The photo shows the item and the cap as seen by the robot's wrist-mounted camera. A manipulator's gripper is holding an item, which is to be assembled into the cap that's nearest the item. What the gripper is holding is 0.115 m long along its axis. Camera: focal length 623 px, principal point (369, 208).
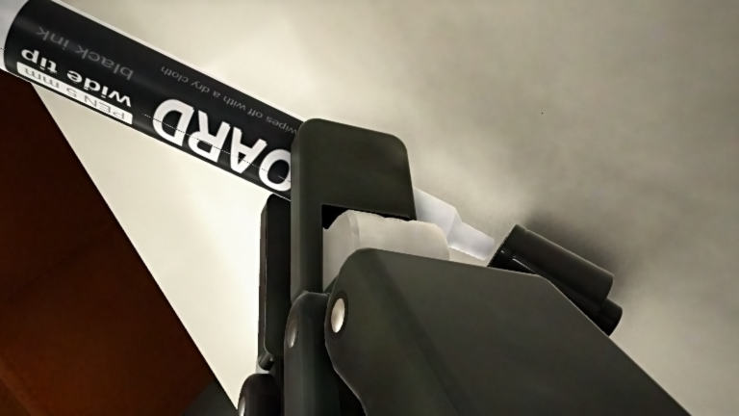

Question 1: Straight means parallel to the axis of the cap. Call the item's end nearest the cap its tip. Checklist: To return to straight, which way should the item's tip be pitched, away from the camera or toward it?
The tip should be pitched 20° toward the camera.

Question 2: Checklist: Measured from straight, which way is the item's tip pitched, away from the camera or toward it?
The tip is pitched 20° away from the camera.

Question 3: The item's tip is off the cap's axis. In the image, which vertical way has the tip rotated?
Up

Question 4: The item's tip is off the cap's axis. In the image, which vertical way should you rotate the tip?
Down

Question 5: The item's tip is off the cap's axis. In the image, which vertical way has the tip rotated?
Up
